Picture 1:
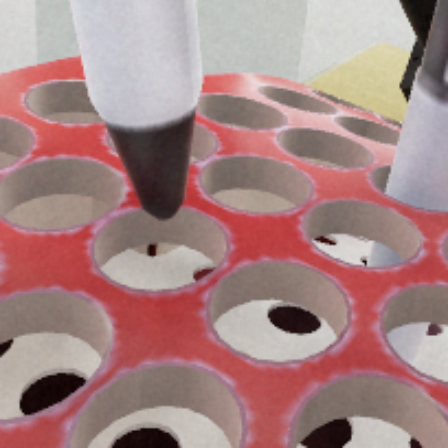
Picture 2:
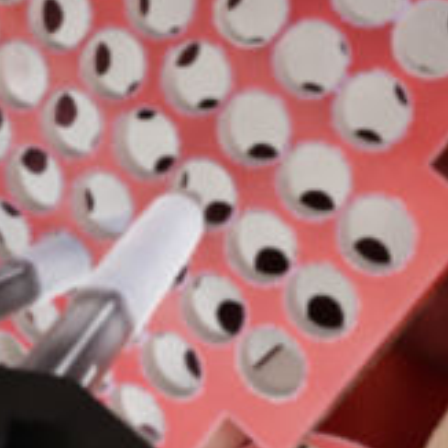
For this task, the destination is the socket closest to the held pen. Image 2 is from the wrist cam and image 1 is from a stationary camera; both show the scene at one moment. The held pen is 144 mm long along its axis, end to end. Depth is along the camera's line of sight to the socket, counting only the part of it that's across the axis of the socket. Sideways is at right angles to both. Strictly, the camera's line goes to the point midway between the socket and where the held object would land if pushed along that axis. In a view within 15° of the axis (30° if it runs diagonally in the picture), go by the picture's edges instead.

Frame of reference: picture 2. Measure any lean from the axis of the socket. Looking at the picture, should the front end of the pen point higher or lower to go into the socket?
lower
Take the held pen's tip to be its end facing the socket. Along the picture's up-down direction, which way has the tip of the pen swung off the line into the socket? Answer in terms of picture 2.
Upward
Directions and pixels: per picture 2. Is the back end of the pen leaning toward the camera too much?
Yes
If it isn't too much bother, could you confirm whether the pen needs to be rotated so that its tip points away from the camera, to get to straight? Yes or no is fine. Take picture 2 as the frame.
No
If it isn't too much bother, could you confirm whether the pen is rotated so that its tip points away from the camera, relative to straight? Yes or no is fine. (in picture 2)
Yes
